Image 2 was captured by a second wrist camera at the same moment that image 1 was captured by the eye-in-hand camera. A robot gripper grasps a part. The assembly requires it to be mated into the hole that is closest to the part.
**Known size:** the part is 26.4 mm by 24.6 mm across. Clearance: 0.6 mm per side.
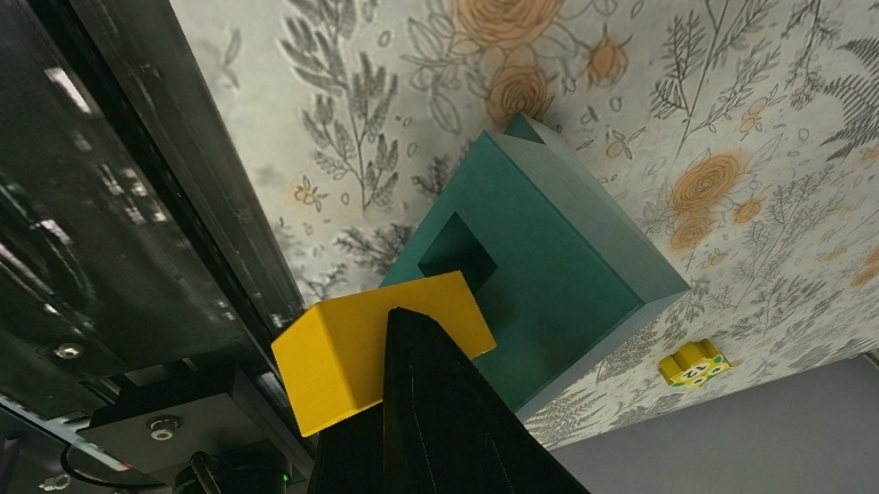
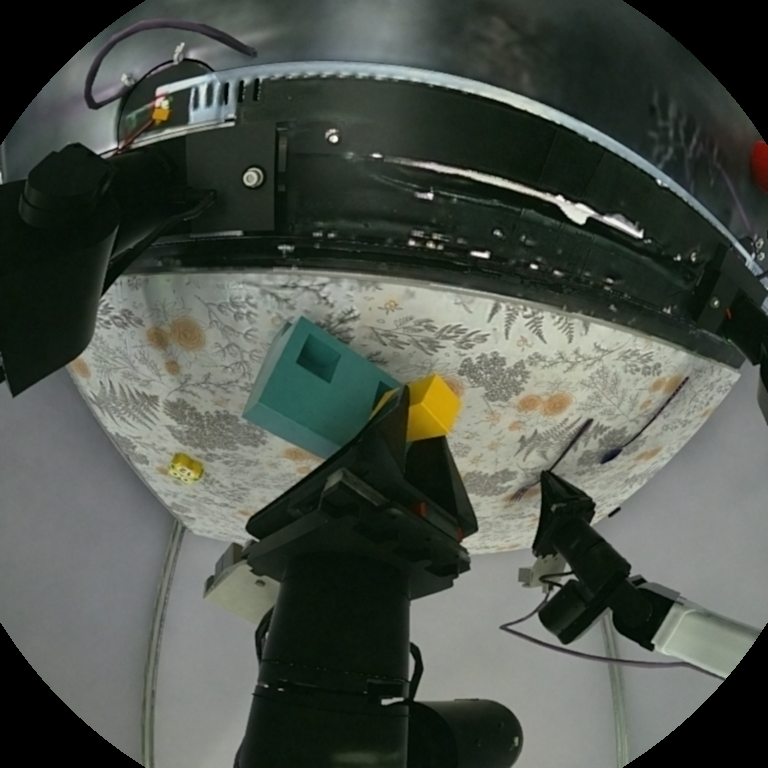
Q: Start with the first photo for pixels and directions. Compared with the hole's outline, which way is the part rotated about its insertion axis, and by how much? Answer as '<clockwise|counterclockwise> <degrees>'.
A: clockwise 15
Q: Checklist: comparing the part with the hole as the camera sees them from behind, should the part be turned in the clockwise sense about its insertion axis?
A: No
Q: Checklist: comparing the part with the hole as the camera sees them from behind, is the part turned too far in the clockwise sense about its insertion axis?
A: Yes
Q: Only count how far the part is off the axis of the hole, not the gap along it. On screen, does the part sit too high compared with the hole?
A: No
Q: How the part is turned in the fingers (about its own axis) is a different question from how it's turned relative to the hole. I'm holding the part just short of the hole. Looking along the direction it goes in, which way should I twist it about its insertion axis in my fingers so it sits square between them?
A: Counterclockwise
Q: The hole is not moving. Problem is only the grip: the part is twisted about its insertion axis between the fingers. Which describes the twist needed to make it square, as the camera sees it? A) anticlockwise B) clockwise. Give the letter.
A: A
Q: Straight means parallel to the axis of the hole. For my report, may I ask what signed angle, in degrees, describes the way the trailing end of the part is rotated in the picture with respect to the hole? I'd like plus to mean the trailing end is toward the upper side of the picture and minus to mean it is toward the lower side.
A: -4°
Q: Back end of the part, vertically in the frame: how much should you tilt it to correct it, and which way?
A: 4°, up
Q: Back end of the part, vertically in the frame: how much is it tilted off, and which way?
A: 4°, down
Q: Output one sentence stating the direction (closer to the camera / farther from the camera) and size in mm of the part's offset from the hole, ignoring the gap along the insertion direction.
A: The part is 6.1 mm closer to the camera.
